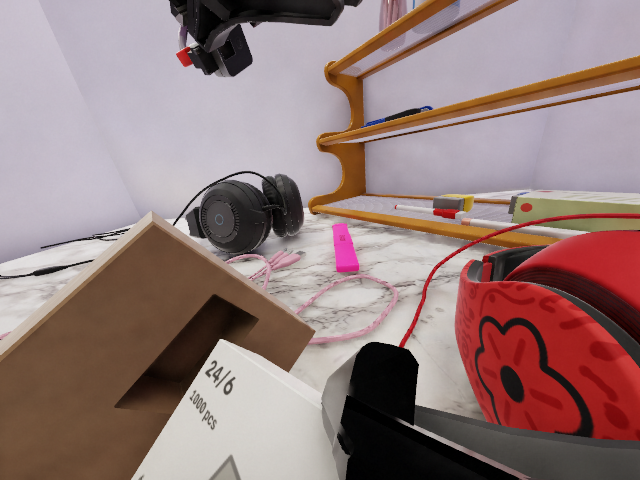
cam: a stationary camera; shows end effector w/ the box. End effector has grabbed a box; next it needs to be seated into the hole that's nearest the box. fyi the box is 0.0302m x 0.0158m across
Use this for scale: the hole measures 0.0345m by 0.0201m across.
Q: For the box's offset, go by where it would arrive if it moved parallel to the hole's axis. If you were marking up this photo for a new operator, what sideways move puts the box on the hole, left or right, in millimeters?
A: Right, 1.6 mm
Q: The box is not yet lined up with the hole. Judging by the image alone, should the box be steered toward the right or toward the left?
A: Toward the right
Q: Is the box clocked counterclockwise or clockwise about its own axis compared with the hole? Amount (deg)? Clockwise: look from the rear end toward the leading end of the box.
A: 1° clockwise
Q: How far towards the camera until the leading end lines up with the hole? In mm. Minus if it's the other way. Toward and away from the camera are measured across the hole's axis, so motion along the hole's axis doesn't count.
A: 3.9
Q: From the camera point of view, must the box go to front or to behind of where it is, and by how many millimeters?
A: To front, 3.9 mm
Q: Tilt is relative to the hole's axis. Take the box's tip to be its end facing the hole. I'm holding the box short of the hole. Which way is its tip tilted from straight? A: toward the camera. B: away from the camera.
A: B
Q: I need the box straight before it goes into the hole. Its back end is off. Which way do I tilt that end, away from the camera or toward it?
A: Away from the camera.
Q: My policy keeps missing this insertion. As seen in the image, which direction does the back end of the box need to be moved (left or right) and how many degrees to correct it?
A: Left, 12 degrees
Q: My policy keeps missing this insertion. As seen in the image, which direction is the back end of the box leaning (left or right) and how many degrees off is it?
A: Right, 12 degrees
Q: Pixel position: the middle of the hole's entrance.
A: (199, 355)
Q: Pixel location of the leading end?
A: (206, 409)
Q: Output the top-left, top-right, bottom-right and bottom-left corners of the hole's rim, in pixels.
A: (213, 293), (259, 319), (185, 415), (112, 407)
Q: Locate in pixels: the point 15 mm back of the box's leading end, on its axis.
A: (236, 448)
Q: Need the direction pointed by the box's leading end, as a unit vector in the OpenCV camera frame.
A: [-0.77, 0.00, 0.64]
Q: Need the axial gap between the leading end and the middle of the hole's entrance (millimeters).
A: 15.1
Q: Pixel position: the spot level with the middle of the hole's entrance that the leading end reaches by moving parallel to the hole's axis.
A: (195, 368)
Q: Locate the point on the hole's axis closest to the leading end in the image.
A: (210, 394)
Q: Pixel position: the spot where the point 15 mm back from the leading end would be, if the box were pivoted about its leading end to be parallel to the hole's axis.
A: (222, 473)
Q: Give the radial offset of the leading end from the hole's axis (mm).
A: 4.2
